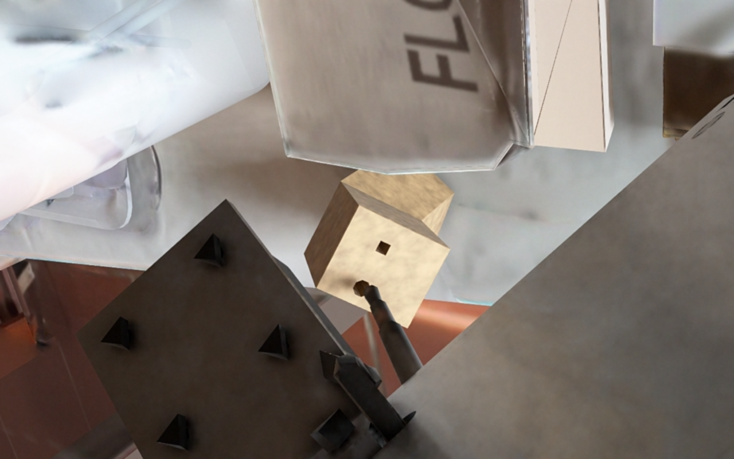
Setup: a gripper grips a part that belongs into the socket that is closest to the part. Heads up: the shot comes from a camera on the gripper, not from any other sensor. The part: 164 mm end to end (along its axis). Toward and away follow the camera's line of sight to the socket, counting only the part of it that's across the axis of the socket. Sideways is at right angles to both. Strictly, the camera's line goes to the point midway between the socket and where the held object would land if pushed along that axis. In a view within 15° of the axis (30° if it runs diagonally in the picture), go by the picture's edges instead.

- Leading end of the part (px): (370, 291)
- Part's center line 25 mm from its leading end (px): (380, 311)
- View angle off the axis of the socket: 21.0 degrees
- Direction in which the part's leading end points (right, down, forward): [-0.15, -0.23, 0.96]
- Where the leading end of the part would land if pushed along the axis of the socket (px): (365, 282)
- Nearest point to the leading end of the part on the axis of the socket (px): (366, 298)
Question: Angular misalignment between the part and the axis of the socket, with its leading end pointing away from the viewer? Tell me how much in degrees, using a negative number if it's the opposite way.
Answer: 1.8
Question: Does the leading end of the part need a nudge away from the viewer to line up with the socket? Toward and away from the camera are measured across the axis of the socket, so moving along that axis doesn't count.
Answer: Yes
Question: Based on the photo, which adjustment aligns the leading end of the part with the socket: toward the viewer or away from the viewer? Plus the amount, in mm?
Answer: 1.5 mm away
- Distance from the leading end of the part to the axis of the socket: 3.1 mm
